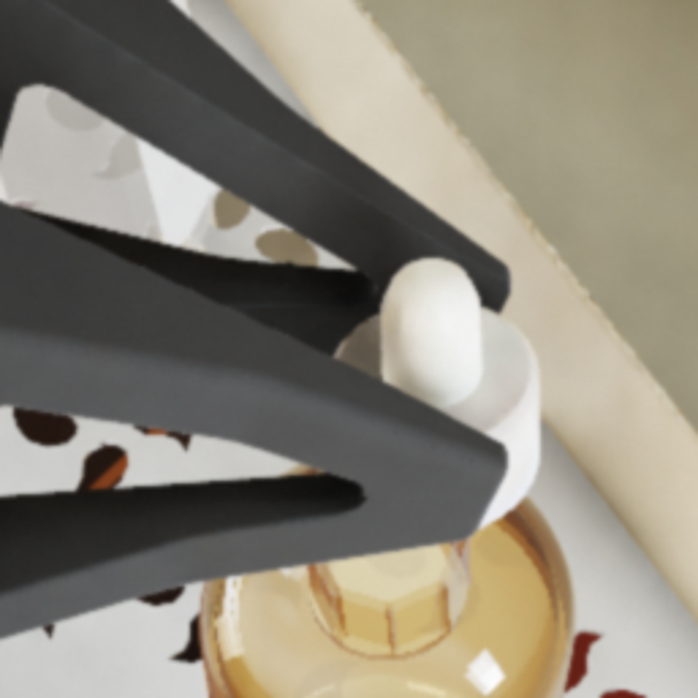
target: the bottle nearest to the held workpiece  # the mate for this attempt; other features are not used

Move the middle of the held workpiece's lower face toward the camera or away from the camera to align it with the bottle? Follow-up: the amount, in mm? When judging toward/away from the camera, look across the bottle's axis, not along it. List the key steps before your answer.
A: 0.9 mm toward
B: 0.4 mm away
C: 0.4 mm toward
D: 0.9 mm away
Bottom at (435, 456), bottle at (387, 539)
Gap along the axis ≈ 22.4 mm
Pushed straight on, it lands at (439, 542)
Its miss has a component of 6.2 px toward the camera
Scale that way ≈ 7.27 px/mm
Offset = 6.2 / 7.27 = 0.9 mm
=> D
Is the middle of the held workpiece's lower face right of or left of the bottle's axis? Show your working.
Bottom at (435, 456), bottle at (387, 539)
Gap along the axis ≈ 22.4 mm
Pushed straight on, it lands at (439, 542)
Its miss has a component of 52.4 px right
Scale that way ≈ 8.18 px/mm
Offset = 52.4 / 8.18 = 6.4 mm
=> right
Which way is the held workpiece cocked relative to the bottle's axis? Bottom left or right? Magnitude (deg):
right, 2°
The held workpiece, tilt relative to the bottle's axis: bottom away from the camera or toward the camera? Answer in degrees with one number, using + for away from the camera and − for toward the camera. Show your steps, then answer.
Bottom at (435, 456)
30 mm back along its center line: (416, 282)
If it were straight, that would be at (429, 325)
The difference has a component of 46.7 px away from the camera
At about 7.87 px/mm, that's 46.7 / 7.87 = 5.9 mm
Its back end leans asin(5.9 / 30) = 11° that way, so its bottom points toward the camera
=> -11
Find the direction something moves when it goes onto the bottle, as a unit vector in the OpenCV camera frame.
[-0.06, 0.49, 0.87]
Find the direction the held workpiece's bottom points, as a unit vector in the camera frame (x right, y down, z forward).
[0.00, 0.65, 0.76]
